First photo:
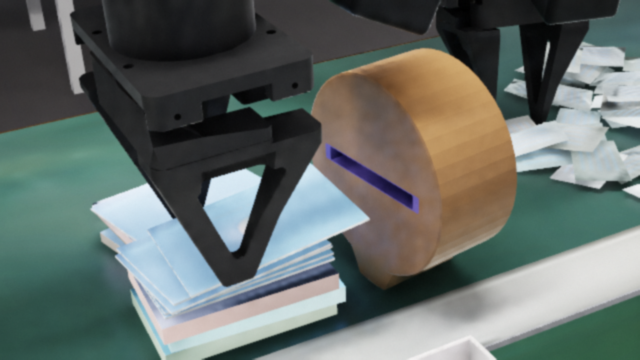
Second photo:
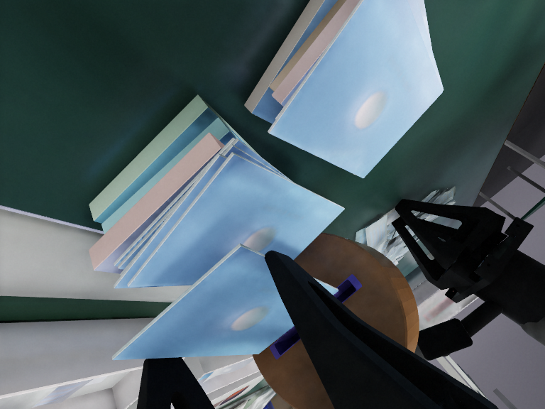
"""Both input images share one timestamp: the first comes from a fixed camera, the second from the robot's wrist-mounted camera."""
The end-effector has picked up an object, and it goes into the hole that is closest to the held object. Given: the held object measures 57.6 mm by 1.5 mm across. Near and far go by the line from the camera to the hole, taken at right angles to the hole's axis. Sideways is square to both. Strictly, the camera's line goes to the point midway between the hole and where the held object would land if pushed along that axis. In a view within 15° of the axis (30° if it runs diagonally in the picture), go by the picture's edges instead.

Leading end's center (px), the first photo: (338,190)
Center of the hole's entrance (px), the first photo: (369,176)
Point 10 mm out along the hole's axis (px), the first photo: (352,183)
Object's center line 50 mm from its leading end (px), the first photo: (242,230)
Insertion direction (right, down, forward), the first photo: [0.82, -0.31, 0.49]
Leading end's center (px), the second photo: (296,322)
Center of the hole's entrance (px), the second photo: (312,318)
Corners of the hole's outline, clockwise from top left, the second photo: (273,344), (347,278), (356,289), (280,355)
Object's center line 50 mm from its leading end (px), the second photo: (242,314)
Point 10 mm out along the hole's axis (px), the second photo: (305,320)
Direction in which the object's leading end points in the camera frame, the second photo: [0.51, 0.38, 0.77]
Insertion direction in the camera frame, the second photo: [0.54, 0.20, 0.82]
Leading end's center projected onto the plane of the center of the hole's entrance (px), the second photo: (311,318)
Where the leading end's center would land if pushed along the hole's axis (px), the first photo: (370,177)

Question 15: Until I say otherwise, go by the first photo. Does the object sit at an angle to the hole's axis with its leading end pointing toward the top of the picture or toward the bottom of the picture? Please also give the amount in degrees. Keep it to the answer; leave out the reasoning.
Up, 1.3°

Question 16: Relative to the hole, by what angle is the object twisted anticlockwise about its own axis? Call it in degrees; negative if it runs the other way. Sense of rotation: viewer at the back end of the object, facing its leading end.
-0.8

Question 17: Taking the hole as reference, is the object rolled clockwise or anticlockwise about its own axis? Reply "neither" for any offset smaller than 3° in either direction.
neither

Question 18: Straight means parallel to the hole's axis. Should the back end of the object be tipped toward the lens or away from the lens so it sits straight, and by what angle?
Toward the lens, 10.5°

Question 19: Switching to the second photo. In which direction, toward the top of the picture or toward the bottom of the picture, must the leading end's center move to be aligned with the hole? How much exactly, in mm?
Down, 0.4 mm

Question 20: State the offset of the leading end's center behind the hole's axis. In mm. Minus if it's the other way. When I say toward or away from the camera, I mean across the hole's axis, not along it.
+0.6

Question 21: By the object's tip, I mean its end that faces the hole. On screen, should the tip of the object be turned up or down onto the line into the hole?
up
